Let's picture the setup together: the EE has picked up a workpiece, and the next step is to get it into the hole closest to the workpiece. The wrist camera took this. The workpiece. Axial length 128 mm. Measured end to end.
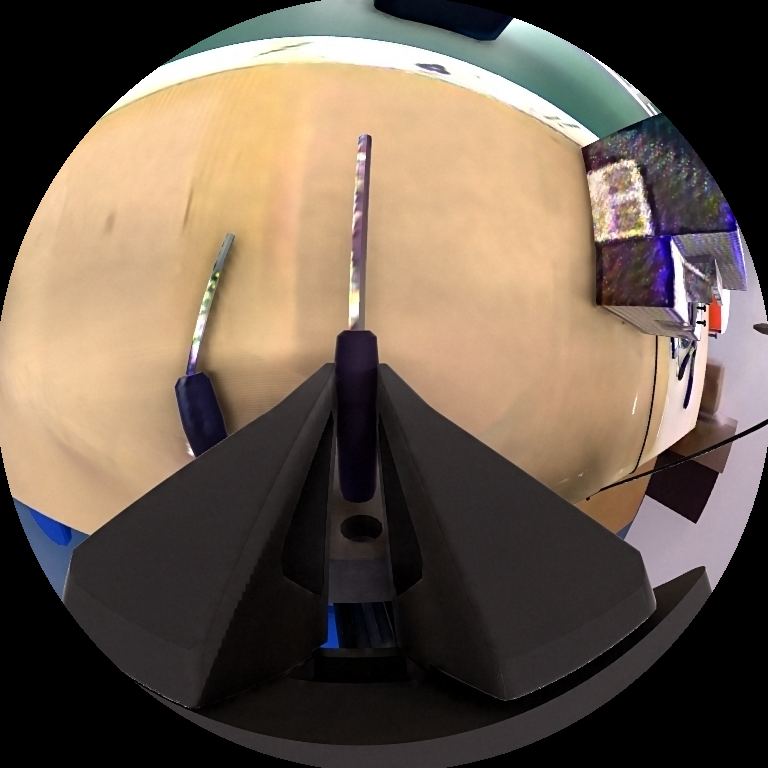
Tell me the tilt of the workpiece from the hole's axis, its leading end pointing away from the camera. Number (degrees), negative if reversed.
-0.7
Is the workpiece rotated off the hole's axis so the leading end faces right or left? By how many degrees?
left, 0.3°
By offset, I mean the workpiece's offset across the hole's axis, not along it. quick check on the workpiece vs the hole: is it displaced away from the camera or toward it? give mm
away from the camera, 4.5 mm
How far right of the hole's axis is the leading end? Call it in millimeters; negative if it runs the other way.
-0.6
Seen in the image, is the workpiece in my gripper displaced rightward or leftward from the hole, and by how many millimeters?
Leftward, 0.6 mm
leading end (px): (358, 495)
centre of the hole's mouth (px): (361, 527)
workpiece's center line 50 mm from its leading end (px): (356, 350)
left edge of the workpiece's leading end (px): (341, 495)
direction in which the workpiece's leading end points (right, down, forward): [-0.02, 0.98, 0.18]
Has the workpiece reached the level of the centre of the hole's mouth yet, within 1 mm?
no
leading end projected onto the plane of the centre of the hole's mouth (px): (359, 519)
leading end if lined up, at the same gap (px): (360, 503)
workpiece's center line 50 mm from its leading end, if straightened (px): (355, 350)
